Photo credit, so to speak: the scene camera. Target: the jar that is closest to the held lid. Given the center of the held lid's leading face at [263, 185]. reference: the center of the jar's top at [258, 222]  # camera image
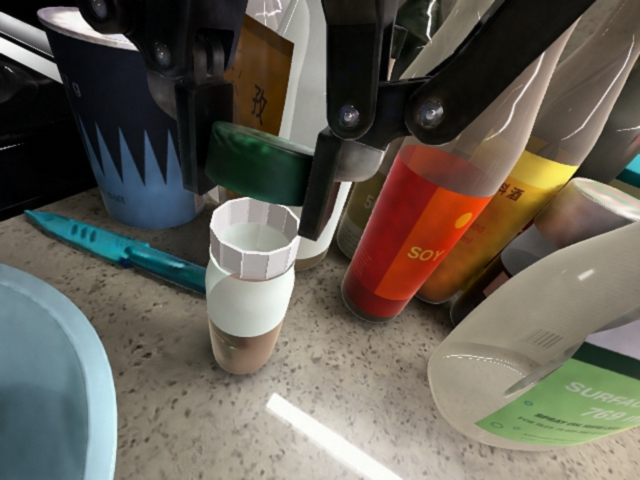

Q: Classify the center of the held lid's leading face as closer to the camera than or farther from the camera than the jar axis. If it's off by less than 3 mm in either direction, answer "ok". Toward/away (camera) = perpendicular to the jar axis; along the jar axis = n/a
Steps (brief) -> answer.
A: Bottom at [263, 185], jar at [258, 222]
Gap along the axis ≈ 15.2 mm
Pushed straight on, it lands at [259, 217]
Its miss has a component of 5.7 px farther from the camera
Scale that way ≈ 1.54 px/mm
Offset = 5.7 / 1.54 = 3.7 mm
=> farther
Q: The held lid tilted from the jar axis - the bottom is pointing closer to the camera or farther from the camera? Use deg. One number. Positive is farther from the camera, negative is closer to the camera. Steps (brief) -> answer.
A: If it were straight, the held lid would be seen about 58° from end-on
It's seen about 76° from end-on
Its back end leans 76 - 58 = 18° farther from the camera, so its bottom points closer to the camera
=> -18
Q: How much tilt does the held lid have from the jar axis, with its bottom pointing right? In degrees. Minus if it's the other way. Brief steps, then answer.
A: Bottom at [263, 185]
10 mm back along its center line: [269, 159]
If it were straight, that would be at [265, 162]
The difference has a component of 3.3 px right
At about 2.84 px/mm, that's 3.3 / 2.84 = 1.2 mm
Its back end leans asin(1.2 / 10) = 7° that way, so its bottom points left
=> -7
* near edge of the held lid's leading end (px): [263, 203]
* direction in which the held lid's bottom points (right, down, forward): [-0.30, 0.88, 0.36]
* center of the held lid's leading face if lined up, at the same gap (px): [261, 191]
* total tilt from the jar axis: 19°
